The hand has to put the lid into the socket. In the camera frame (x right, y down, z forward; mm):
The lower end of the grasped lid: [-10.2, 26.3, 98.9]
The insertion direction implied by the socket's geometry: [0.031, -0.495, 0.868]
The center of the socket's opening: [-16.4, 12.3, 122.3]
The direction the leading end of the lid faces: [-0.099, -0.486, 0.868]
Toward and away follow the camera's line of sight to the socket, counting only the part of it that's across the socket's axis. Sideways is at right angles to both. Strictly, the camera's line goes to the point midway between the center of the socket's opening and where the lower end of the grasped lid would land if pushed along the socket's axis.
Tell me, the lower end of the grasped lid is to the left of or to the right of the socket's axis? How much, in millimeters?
6.9 mm right
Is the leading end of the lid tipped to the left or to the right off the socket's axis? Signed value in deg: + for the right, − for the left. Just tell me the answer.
-7
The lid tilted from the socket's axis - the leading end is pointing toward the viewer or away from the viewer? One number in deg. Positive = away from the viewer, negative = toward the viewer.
2
